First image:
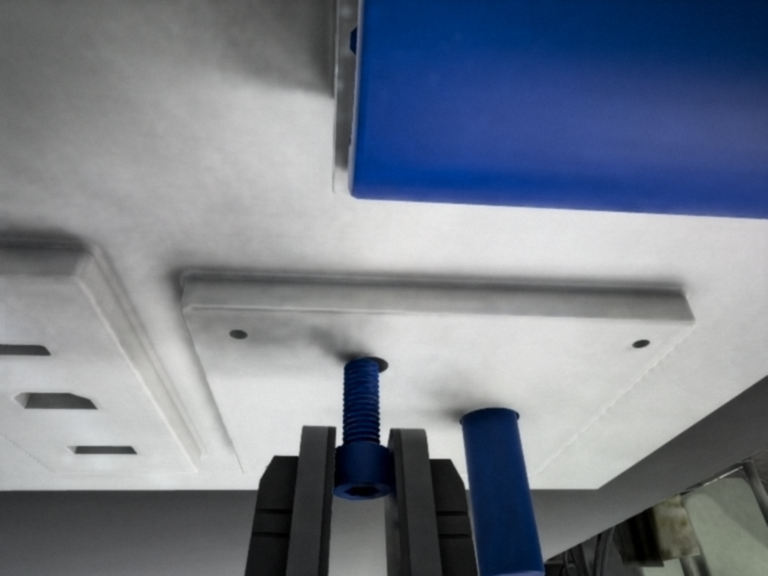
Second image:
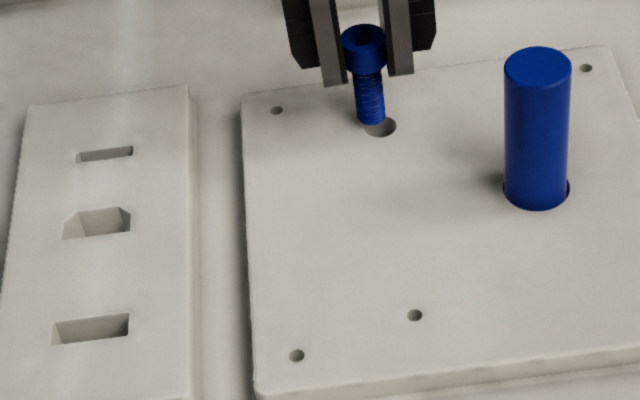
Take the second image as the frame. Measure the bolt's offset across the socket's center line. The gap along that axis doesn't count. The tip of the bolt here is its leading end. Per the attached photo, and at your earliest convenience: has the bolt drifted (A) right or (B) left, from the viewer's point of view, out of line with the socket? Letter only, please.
B
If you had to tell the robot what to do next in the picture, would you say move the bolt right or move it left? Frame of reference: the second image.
I'd say move it right.
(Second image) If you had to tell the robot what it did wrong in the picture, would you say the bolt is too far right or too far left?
I'd say it's too far left.
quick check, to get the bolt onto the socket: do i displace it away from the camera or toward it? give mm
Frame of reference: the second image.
toward the camera, 3 mm
